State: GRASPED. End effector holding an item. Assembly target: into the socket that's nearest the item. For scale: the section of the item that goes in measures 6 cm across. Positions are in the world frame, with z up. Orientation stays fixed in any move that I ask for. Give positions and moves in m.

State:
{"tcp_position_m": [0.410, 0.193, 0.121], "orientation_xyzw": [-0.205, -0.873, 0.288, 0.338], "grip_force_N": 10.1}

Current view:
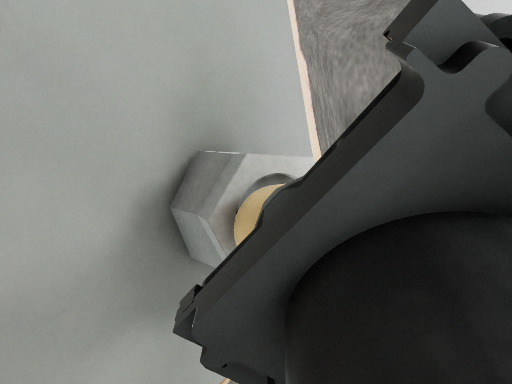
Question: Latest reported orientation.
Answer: [-0.205, -0.873, 0.288, 0.338]
